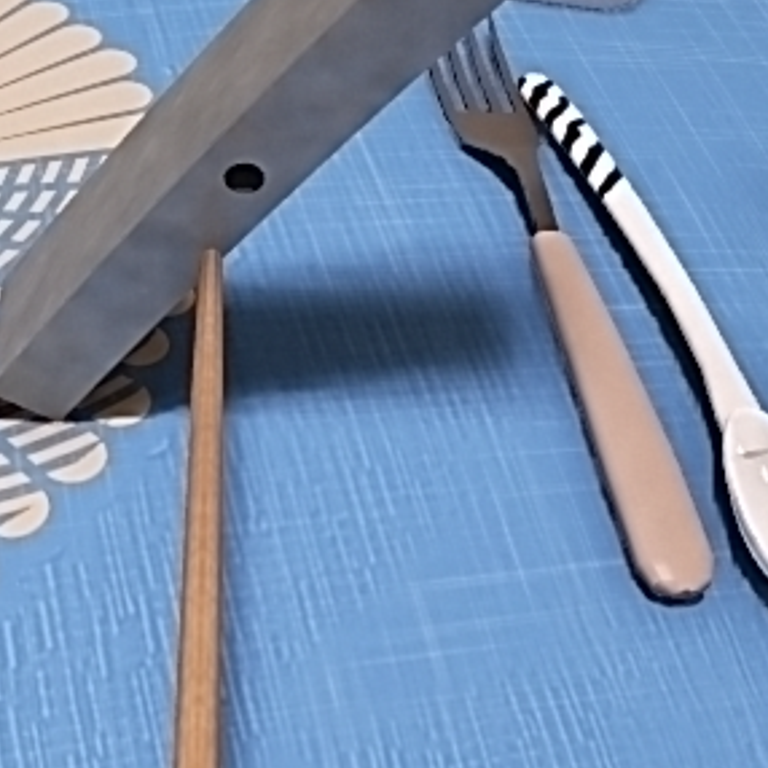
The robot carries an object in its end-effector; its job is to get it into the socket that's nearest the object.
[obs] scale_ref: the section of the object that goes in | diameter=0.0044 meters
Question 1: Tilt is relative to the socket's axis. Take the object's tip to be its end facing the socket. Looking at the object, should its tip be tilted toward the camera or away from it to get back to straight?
toward
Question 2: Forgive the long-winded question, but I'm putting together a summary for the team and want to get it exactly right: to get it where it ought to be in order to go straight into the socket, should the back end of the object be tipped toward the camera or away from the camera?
Away
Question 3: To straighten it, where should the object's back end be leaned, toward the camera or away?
It should be leaned away from the camera.
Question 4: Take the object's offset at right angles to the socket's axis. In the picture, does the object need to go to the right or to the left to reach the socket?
It needs to go to the right.
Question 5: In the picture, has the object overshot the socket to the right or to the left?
It has overshot to the left.
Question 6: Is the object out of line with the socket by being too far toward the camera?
No
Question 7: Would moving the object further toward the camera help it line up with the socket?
Yes
